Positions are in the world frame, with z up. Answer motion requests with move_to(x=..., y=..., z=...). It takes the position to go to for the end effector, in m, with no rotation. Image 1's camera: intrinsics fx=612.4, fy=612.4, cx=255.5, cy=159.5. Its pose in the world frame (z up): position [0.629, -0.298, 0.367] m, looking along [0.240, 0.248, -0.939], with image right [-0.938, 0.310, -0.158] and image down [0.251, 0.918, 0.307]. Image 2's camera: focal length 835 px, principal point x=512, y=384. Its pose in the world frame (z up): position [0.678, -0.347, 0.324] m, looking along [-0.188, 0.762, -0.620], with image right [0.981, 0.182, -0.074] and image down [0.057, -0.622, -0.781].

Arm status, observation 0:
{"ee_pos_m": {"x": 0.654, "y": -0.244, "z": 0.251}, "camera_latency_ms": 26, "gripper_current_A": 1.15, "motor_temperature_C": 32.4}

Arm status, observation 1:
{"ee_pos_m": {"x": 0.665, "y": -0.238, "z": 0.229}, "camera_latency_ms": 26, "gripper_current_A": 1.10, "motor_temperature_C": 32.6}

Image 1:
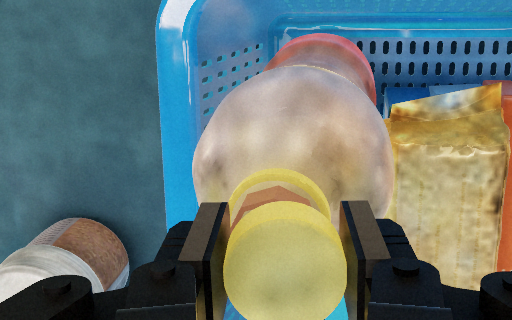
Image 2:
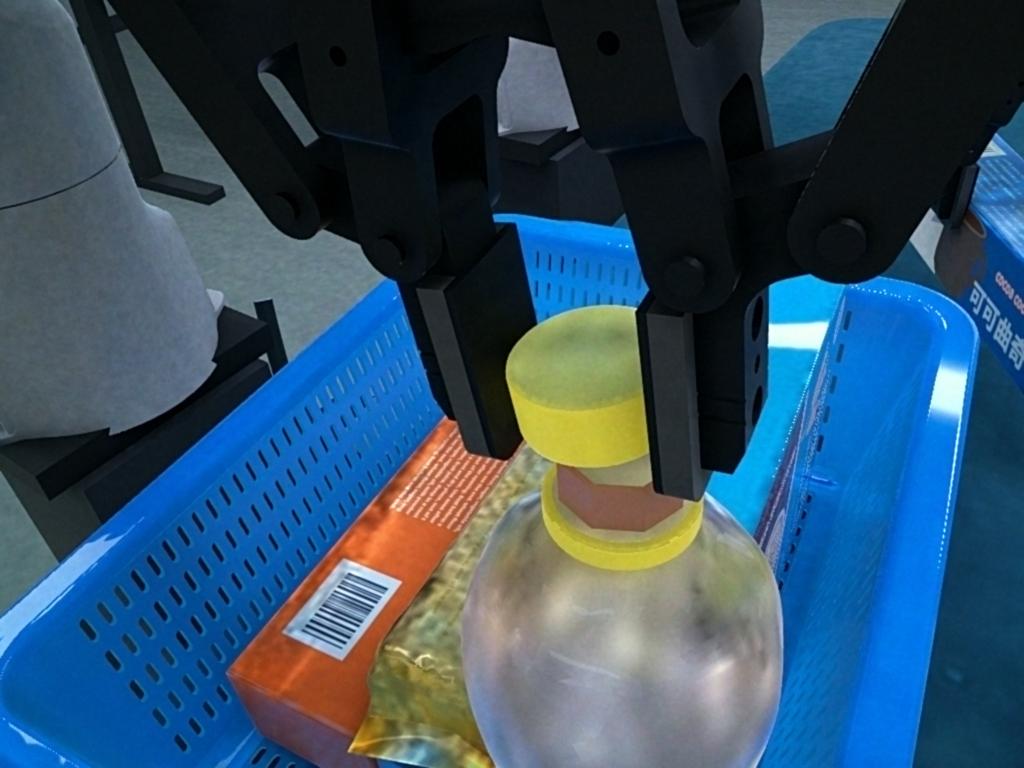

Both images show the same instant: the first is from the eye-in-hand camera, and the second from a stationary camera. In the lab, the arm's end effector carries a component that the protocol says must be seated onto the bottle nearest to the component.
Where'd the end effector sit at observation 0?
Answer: {"x": 0.654, "y": -0.244, "z": 0.251}
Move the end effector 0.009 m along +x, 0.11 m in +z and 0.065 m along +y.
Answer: move_to(x=0.674, y=-0.173, z=0.339)
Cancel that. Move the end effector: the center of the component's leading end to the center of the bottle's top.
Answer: move_to(x=0.669, y=-0.240, z=0.223)
